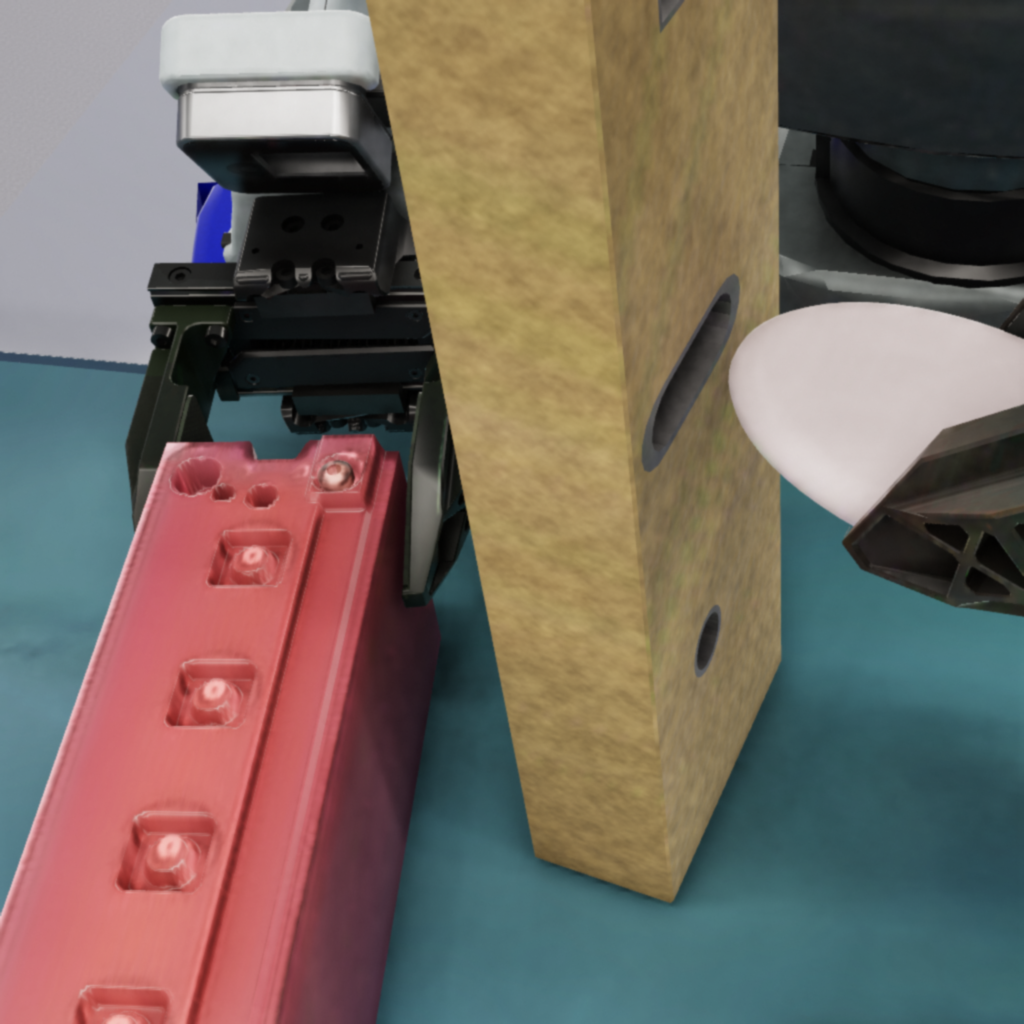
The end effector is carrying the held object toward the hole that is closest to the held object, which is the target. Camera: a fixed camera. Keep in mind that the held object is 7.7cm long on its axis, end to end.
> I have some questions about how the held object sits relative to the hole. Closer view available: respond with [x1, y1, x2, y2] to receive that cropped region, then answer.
[484, 90, 1024, 630]
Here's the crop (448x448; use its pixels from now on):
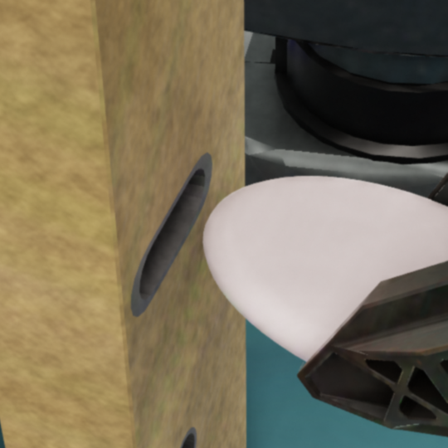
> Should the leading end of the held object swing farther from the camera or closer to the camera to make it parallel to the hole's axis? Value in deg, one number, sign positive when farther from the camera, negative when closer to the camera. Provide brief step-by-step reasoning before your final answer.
If it were straight, the held object would be seen about 74° from end-on
It's seen about 71° from end-on
Its tail end leans 74 - 71 = 3° closer to the camera, so its leading end points farther from the camera
Answer: -3
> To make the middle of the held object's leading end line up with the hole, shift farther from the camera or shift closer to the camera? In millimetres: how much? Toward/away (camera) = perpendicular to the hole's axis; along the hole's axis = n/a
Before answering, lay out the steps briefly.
Leading end at (214, 209), hole at (173, 232)
Gap along the axis ≈ 6.8 mm
Pushed straight in, it lands at (183, 203)
Its miss has a component of 3.5 px farther from the camera
Scale that way ≈ 1.45 px/mm
Offset = 3.5 / 1.45 = 2.4 mm
Answer: 2.4 mm closer
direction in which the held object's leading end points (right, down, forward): [-0.81, -0.42, 0.41]
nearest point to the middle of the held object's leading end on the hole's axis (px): (204, 238)
